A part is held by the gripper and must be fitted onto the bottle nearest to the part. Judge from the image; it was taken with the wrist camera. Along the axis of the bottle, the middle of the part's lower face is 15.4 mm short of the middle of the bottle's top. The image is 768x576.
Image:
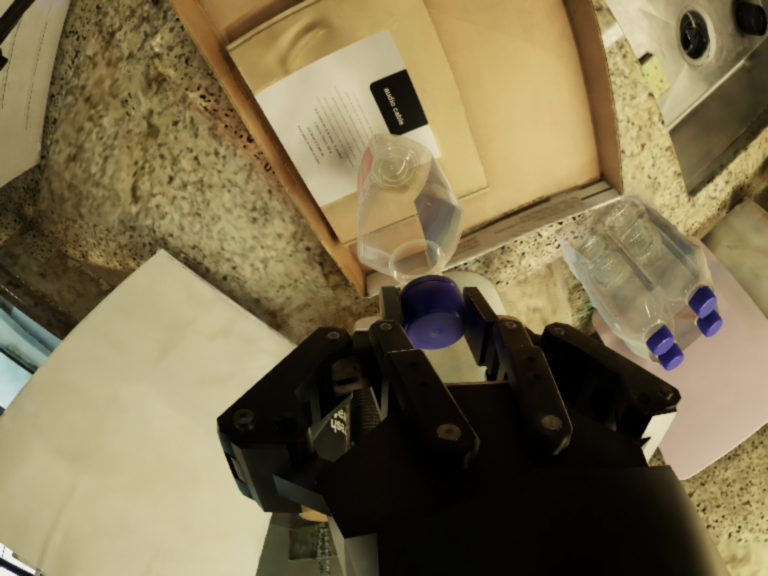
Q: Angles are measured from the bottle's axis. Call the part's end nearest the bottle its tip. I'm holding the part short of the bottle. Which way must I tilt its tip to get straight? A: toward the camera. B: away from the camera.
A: B
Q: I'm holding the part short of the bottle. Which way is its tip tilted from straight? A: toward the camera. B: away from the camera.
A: A
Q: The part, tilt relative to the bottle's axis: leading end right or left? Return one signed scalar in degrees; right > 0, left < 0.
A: 2
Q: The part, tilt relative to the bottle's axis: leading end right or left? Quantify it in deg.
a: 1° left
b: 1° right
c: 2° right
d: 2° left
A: c
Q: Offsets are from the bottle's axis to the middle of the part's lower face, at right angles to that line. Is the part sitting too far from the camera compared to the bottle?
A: No
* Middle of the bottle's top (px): (422, 285)
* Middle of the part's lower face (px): (429, 296)
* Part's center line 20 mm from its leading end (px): (435, 329)
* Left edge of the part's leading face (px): (399, 303)
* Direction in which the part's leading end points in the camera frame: [-0.05, -0.69, 0.72]
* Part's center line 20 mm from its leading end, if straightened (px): (436, 326)
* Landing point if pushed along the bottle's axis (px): (424, 277)
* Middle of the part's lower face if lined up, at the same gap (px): (426, 305)
